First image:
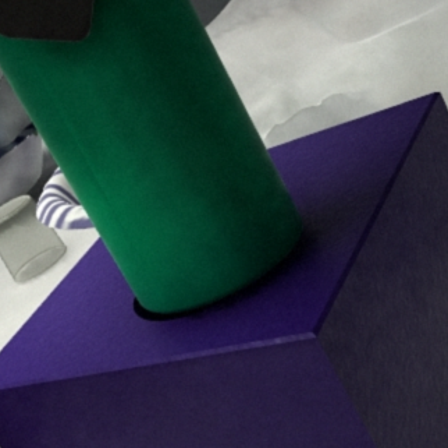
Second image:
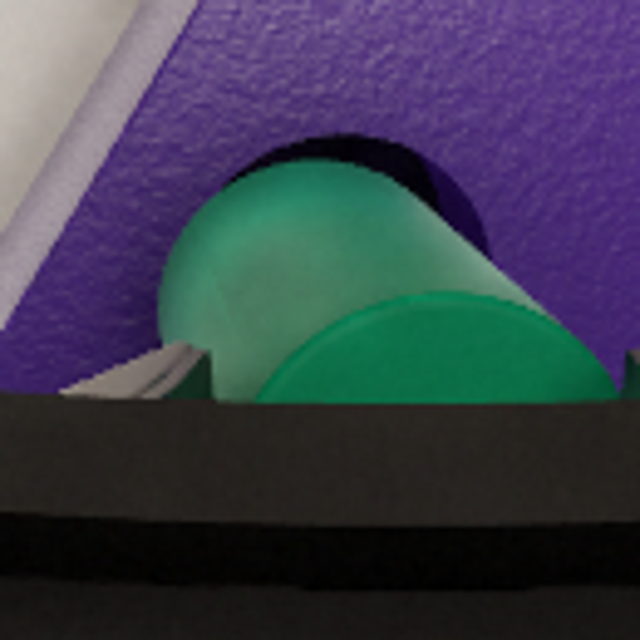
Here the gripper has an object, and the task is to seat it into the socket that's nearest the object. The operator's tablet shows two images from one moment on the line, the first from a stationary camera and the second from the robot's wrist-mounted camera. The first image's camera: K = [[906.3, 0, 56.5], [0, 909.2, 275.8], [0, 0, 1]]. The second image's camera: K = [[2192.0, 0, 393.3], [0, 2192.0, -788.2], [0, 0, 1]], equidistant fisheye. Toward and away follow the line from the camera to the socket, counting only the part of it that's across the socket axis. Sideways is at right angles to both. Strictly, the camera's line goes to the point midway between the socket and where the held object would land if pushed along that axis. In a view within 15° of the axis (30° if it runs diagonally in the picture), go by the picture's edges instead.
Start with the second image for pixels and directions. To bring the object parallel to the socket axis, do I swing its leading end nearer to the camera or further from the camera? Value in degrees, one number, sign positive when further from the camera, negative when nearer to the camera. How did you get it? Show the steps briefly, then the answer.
If it were straight, the object would be seen about 15° from end-on
It's seen about 16° from end-on
Its rear end leans 16 - 15 = 1° further from the camera, so its leading end points nearer to the camera
Answer: 1

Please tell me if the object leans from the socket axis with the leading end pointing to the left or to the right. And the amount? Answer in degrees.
0 degrees
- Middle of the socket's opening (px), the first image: (212, 265)
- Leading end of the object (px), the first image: (219, 261)
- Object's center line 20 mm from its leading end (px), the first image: (161, 156)
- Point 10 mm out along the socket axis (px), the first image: (183, 215)
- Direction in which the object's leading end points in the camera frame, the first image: [0.50, 0.81, 0.29]
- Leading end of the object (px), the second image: (310, 304)
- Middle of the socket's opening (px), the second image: (339, 284)
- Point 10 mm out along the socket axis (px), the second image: (355, 306)
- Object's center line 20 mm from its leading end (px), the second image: (345, 356)
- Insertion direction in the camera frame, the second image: [-0.17, 0.27, 0.95]
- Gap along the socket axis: 1.2 mm
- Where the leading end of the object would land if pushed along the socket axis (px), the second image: (308, 301)
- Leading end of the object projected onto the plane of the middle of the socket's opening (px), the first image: (223, 267)

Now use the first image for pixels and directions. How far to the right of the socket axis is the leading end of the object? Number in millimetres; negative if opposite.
1.4

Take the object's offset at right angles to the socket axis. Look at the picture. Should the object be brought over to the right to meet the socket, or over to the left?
left
